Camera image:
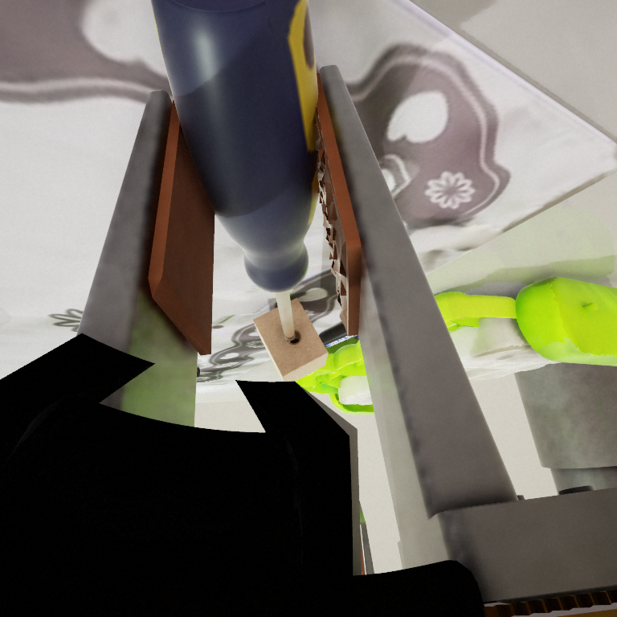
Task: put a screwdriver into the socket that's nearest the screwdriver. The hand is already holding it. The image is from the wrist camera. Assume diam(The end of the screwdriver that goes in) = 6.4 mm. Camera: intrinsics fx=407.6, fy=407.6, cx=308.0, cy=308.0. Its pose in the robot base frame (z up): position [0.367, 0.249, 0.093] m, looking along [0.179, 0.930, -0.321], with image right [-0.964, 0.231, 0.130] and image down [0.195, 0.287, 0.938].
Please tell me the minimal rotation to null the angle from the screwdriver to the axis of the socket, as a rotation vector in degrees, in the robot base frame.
[0, 0, -1]
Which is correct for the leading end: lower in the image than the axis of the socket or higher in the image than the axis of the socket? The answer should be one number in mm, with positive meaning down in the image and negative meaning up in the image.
1.9
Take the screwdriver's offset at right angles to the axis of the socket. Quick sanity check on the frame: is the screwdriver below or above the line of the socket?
Below
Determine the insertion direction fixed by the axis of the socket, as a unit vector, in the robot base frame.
[0.24, 0.97, 0.00]
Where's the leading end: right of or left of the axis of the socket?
left
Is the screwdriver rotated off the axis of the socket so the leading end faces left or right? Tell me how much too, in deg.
0.6° right
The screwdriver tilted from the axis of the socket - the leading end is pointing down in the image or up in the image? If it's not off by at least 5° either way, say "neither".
neither
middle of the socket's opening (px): (293, 337)
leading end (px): (290, 340)
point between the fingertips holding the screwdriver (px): (255, 138)
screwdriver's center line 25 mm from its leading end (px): (288, 328)
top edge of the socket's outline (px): (293, 330)
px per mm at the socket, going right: 1.6
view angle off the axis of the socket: 15.0°
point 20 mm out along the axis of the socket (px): (292, 328)
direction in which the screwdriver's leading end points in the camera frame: [0.00, 0.33, 0.95]
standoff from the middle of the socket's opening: 0.7 mm
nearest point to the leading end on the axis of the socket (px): (293, 336)
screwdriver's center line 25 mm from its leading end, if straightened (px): (288, 328)
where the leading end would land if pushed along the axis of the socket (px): (290, 340)
